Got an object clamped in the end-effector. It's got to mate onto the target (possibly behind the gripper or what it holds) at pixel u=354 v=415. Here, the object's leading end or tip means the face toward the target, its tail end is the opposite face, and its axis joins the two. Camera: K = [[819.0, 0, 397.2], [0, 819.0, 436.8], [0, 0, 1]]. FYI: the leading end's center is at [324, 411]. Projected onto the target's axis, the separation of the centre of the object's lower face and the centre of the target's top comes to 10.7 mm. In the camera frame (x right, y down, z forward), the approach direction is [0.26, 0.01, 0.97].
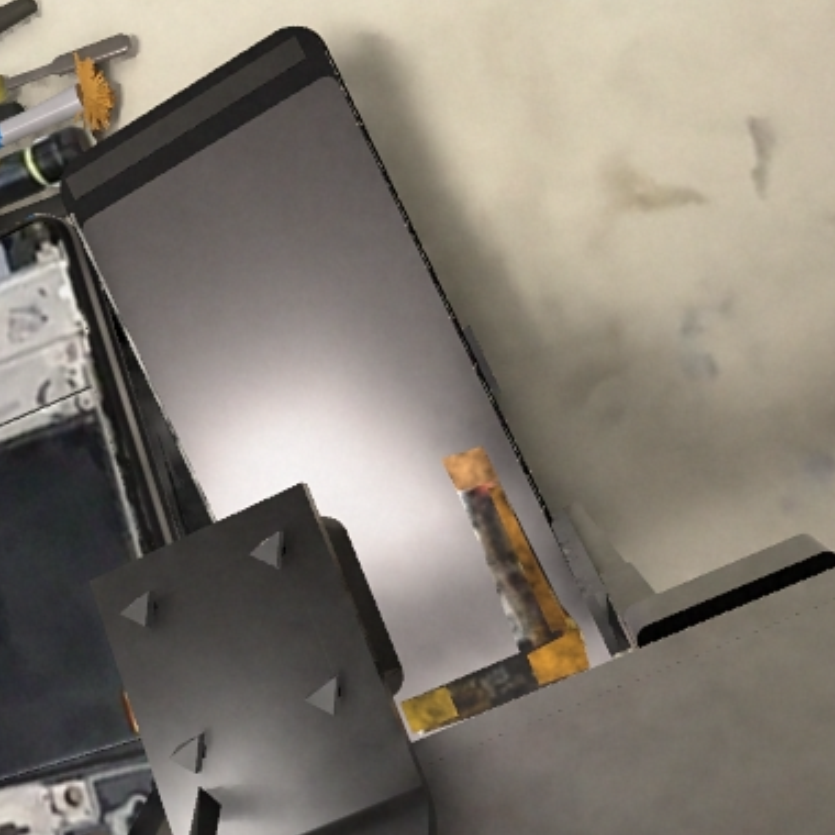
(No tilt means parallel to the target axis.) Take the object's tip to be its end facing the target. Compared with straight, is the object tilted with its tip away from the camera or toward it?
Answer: It's tilted with its tip away from the camera.

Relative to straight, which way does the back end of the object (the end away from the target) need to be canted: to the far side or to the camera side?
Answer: Far side

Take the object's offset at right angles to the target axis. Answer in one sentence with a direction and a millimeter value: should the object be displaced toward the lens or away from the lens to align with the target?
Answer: It should be displaced 3.6 mm toward the lens.

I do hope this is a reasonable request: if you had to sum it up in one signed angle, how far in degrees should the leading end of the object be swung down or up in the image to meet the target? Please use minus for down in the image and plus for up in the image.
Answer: -4.6°
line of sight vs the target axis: 18.3 degrees
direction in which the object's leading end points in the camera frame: [0.21, -0.08, 0.97]
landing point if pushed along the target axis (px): [340, 413]
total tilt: 5.8 degrees
